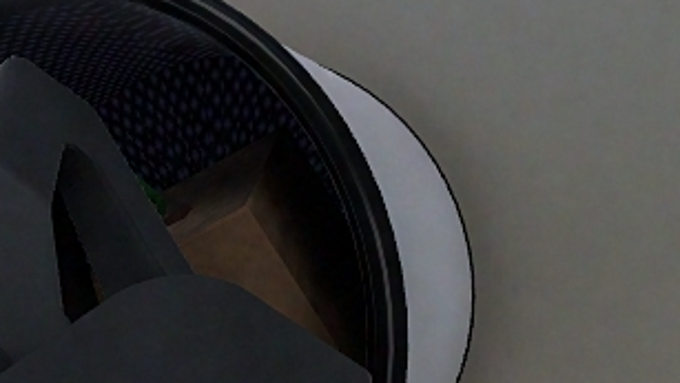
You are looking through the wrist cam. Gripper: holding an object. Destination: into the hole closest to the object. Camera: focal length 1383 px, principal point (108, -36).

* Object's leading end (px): (157, 222)
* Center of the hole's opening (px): (156, 227)
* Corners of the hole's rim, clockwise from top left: (126, 238), (196, 201), (188, 216), (116, 254)
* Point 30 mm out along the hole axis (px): (36, 40)
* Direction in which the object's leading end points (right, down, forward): [0.70, 0.63, 0.34]
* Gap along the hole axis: 1.4 mm
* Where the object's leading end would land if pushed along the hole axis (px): (163, 230)
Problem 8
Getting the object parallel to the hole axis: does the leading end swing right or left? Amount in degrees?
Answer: 15.7° left
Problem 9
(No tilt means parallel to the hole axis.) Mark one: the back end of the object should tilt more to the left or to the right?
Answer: right
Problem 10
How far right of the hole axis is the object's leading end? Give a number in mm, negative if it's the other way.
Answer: 0.5
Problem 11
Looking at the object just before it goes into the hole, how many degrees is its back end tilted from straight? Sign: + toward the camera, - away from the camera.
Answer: +17.9°
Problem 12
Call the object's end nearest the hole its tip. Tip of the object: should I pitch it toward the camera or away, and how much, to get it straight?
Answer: Toward, 17.9°
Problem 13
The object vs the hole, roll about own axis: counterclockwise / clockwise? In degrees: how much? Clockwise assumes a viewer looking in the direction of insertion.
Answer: 11.0° clockwise
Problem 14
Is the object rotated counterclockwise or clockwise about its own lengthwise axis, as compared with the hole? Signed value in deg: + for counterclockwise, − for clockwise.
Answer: -11.0
